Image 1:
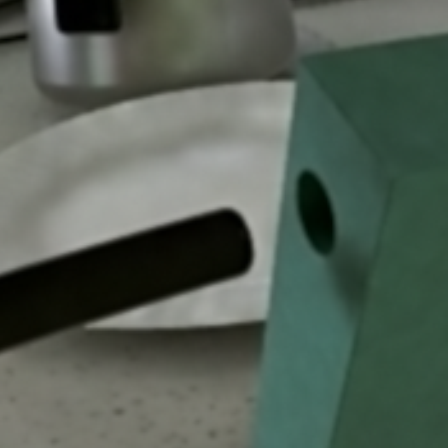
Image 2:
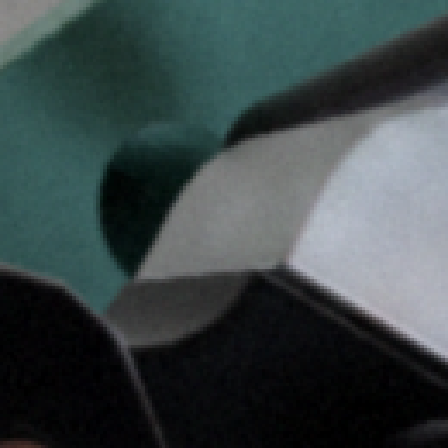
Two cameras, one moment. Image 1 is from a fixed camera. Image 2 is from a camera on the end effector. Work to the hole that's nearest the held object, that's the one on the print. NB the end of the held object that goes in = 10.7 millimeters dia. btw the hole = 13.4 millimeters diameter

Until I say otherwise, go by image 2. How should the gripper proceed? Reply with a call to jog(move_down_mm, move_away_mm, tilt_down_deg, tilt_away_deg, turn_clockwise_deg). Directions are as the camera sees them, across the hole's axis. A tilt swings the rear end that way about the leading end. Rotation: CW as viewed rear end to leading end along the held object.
jog(0.1, -2.3, 1, 1, 0)
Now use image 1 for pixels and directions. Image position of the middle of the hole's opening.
(315, 213)
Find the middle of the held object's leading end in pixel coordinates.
(244, 238)
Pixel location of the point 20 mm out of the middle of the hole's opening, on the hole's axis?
(189, 245)
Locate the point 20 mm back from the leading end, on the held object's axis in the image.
(115, 276)
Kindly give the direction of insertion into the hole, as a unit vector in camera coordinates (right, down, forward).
[0.88, -0.31, 0.35]
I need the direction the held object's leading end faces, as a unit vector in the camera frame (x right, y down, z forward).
[0.87, -0.33, 0.37]
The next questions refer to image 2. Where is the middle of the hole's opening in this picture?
(180, 209)
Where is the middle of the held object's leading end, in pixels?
(276, 174)
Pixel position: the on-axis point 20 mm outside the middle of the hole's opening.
(311, 163)
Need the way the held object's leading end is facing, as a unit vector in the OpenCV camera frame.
[-0.49, 0.30, 0.82]
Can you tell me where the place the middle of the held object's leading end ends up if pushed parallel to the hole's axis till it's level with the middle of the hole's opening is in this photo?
(205, 200)
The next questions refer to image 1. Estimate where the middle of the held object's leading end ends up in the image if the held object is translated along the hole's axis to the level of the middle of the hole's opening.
(311, 221)
